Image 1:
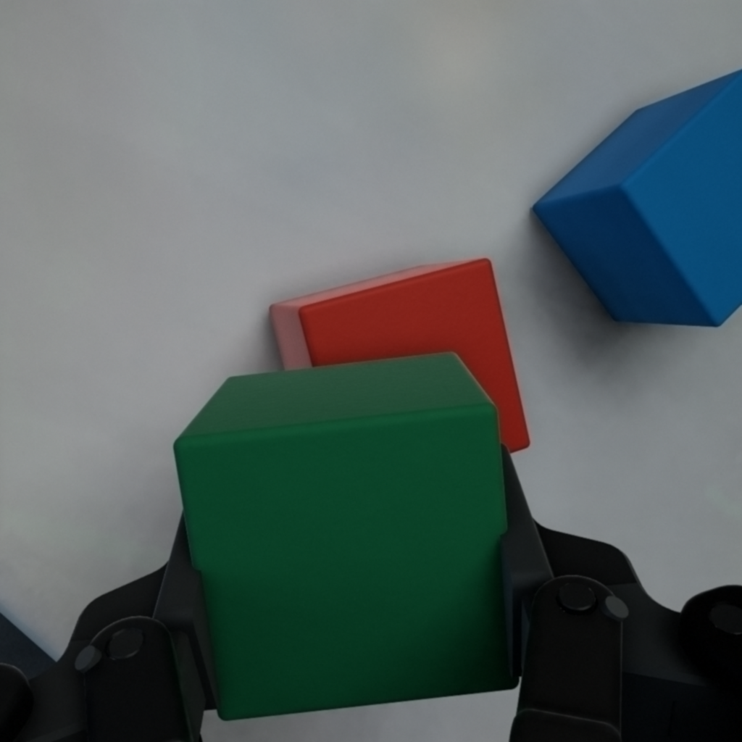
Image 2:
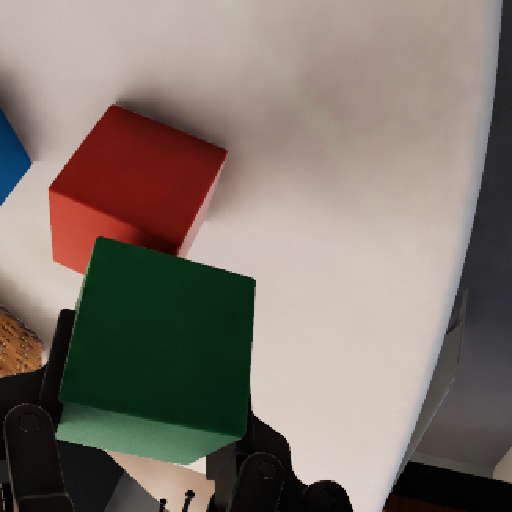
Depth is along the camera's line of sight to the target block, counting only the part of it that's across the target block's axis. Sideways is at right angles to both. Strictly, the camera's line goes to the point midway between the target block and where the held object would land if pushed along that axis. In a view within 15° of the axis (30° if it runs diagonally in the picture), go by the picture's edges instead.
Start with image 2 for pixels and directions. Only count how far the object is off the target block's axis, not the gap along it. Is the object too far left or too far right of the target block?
right
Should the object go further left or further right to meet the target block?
left
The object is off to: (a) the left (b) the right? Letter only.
b
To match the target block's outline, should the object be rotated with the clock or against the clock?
against
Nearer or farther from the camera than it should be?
nearer
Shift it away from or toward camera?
Away
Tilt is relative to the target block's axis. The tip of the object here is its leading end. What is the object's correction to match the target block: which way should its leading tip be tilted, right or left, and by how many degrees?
Right, 15 degrees
